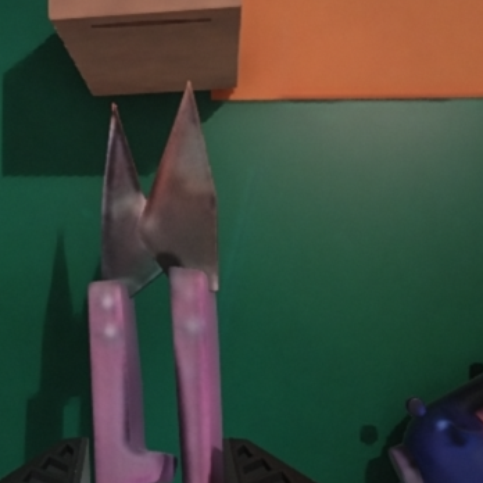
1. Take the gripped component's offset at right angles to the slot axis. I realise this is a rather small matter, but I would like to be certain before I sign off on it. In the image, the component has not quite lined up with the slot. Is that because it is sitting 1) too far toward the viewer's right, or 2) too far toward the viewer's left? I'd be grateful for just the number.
2
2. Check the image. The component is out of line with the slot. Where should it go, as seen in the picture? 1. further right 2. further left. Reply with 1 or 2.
1
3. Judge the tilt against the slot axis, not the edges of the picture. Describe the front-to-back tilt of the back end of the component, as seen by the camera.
Leaning toward the camera
